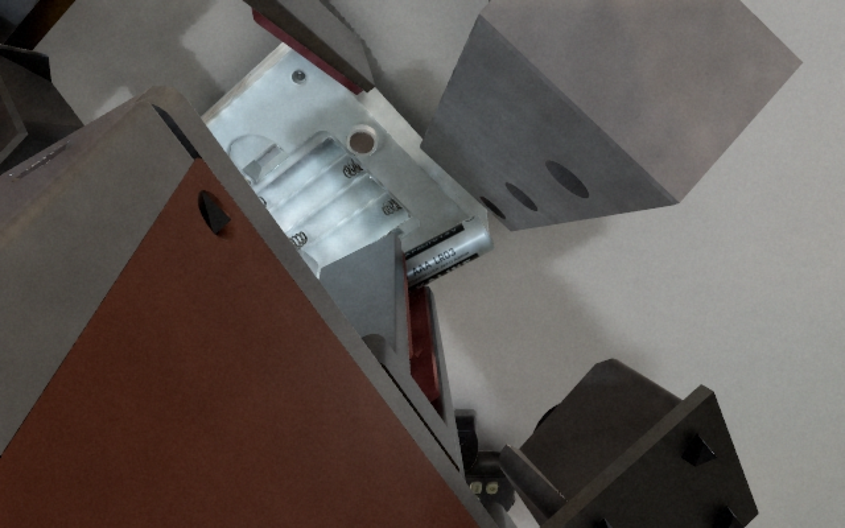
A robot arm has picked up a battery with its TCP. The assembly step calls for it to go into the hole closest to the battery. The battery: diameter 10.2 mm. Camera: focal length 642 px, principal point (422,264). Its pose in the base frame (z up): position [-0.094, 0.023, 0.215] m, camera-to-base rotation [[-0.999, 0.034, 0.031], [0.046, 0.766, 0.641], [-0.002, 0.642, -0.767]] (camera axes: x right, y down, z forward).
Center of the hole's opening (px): (521,196)
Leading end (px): (487,230)
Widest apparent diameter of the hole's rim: 43 px
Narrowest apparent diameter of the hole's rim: 9 px
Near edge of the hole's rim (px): (524,193)
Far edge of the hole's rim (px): (518,200)
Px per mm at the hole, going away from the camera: 0.9
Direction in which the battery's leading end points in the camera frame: [0.88, -0.46, -0.13]
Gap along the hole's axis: 12.3 mm
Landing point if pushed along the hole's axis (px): (519,195)
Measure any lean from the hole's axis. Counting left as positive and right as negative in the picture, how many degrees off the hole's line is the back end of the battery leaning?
21°
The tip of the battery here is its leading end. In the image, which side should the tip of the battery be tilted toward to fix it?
Left
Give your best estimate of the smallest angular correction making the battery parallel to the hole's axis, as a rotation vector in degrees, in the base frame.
[6, -19, 11]
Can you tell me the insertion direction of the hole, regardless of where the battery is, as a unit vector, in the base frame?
[-0.69, -0.51, -0.51]
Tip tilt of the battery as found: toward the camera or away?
As found, the tip is tilted 9° toward the camera.
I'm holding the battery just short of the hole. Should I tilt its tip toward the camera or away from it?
Away from the camera.
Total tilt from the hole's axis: 23 degrees
